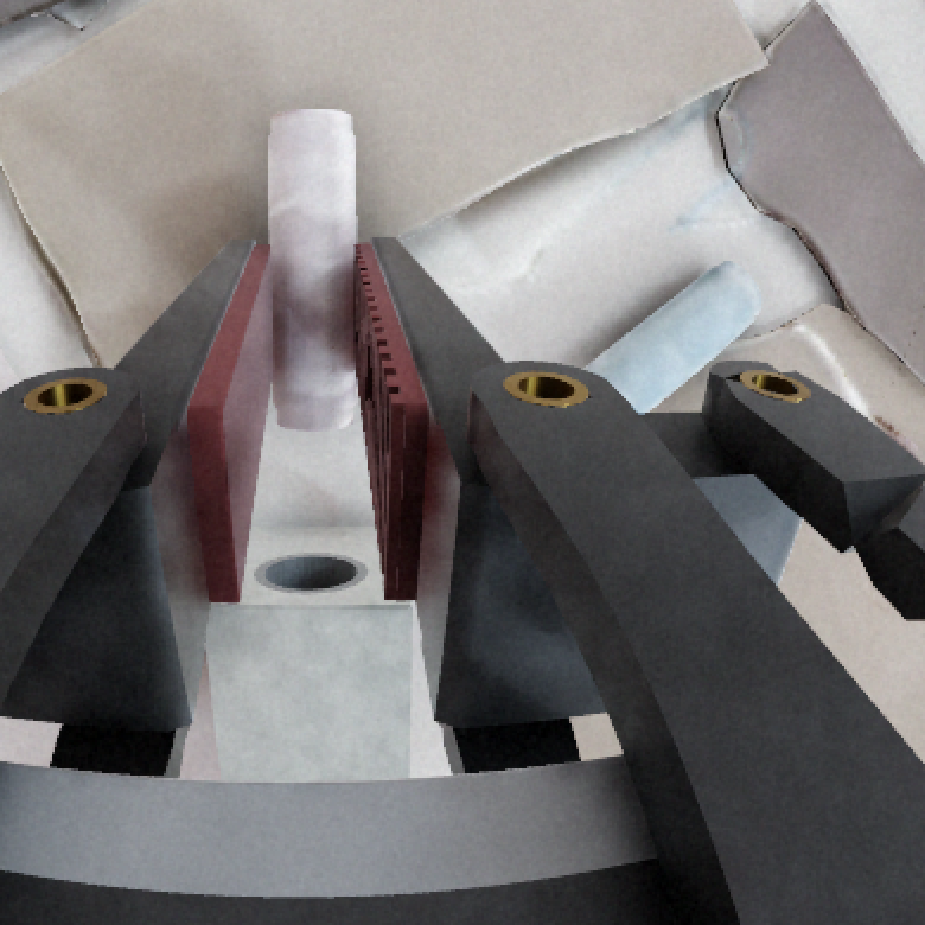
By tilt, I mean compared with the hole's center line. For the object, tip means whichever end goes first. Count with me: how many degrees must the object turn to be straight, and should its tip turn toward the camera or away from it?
4 degrees, toward the camera.

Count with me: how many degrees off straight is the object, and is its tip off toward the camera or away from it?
4 degrees, away from the camera.

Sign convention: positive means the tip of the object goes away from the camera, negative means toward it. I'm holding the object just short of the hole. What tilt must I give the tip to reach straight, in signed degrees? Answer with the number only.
-4

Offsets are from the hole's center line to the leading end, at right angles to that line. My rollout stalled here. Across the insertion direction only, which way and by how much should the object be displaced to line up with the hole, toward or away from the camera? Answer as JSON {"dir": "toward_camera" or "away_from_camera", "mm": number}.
{"dir": "toward_camera", "mm": 5.3}

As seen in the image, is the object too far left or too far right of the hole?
Too far right

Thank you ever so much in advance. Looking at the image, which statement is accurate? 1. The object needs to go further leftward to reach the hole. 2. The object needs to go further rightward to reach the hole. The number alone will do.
1

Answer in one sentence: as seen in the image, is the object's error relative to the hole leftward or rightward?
Its error is rightward.
